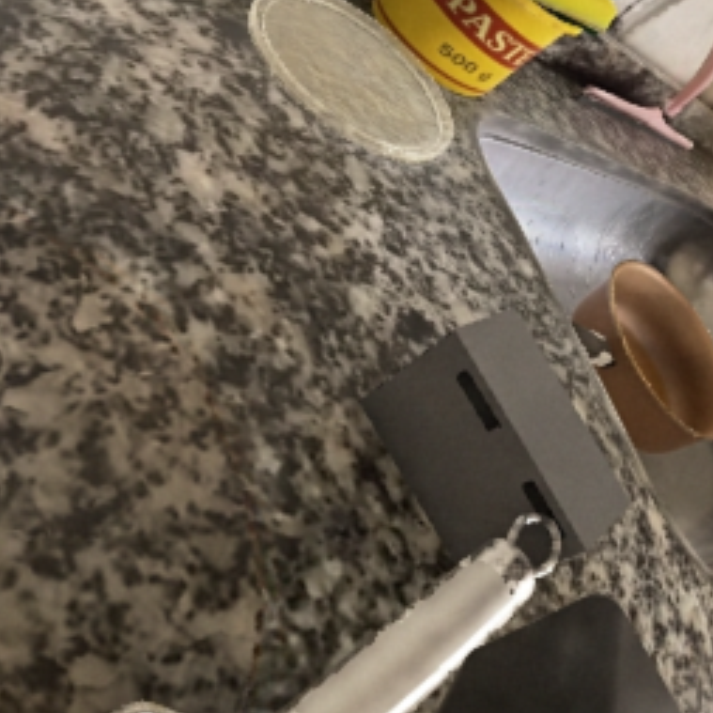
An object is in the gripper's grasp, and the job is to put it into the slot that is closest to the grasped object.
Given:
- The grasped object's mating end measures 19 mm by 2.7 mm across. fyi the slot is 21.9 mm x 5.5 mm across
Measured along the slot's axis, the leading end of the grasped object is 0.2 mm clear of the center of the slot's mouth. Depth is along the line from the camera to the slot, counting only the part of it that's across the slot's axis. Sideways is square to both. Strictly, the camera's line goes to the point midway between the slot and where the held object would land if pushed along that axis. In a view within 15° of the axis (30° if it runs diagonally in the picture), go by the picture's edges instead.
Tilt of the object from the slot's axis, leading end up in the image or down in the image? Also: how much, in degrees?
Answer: 0°

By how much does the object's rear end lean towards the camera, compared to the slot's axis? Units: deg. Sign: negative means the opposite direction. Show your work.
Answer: If it were straight, the object would be seen about 36° from end-on
It's seen about 44° from end-on
Its rear end leans 44 - 36 = 8° away from the camera, so its leading end points towards the camera
Answer: -8
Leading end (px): (555, 525)
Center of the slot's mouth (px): (543, 511)
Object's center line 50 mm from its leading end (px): (458, 614)
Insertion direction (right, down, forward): [0.58, -0.27, 0.77]
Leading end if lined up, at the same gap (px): (543, 511)
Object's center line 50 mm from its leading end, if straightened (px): (471, 601)
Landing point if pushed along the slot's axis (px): (555, 524)
